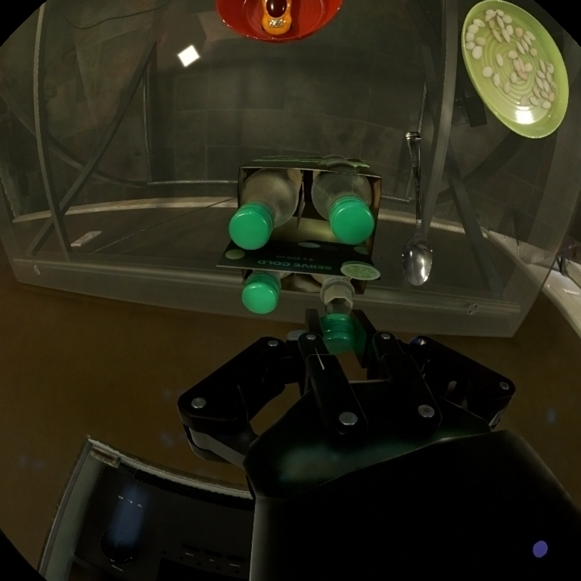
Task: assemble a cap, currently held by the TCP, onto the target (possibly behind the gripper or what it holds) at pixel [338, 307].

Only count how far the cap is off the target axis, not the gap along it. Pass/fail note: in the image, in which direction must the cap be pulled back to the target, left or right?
Right

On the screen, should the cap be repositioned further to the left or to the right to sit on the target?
It should be repositioned further to the right.

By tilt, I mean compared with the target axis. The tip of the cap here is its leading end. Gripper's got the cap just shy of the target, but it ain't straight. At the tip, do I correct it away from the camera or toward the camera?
Away
